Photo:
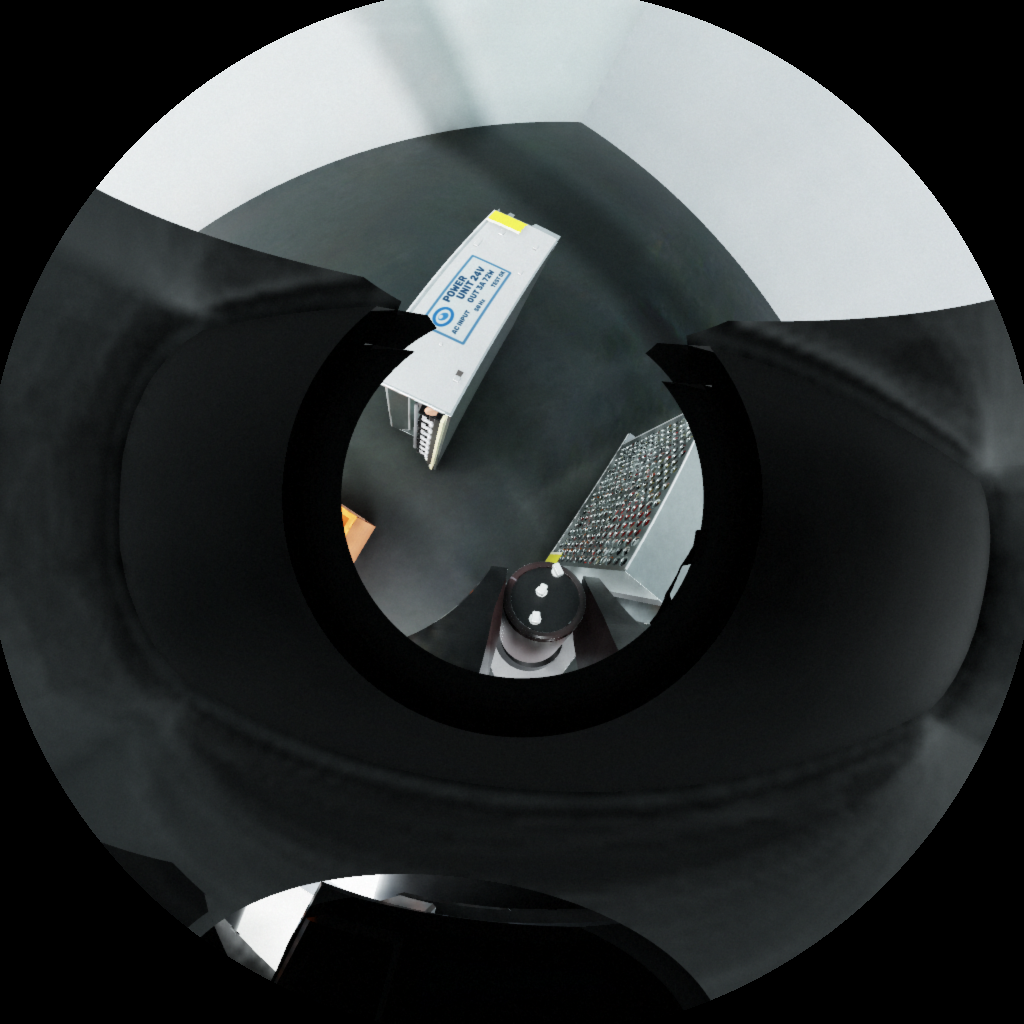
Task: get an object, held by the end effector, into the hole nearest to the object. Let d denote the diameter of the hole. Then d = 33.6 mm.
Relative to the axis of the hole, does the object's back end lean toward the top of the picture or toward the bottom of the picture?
Up
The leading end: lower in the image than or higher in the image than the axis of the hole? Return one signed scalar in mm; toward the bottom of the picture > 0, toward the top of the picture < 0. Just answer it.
-2.5
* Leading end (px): [530, 633]
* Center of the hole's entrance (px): [528, 637]
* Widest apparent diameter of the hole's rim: 68 px
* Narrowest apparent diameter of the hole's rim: 67 px
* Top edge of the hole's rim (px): [528, 603]
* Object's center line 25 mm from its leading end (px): [537, 618]
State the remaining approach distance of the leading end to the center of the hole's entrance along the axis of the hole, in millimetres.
Unclear from nearly end-on: roughly 0 to 19 mm. A look from the side would help.
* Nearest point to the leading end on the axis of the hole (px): [525, 638]
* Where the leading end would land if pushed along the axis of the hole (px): [533, 632]
